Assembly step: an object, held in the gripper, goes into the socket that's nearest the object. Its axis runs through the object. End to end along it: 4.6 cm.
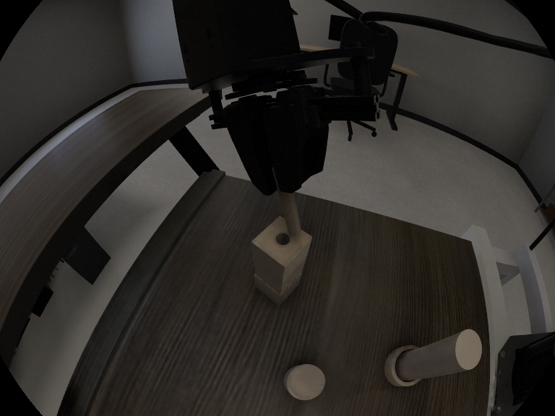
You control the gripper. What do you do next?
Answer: Swing the object's upper end 17 degrees to the right and 11 degrees toward the viewer, pivoting on its leading end. Move the object 0.70 cm to the left and 0.29 cm toward the viewer. Then push it straight in.
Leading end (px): (294, 231)
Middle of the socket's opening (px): (282, 238)
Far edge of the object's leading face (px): (295, 227)
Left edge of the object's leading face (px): (288, 232)
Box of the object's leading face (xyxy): [288, 227, 301, 236]
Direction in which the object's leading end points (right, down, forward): [0.22, 0.81, 0.54]
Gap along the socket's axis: 0.56 cm
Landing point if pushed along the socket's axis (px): (293, 236)
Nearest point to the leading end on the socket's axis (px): (283, 233)
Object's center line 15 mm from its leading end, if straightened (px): (297, 216)
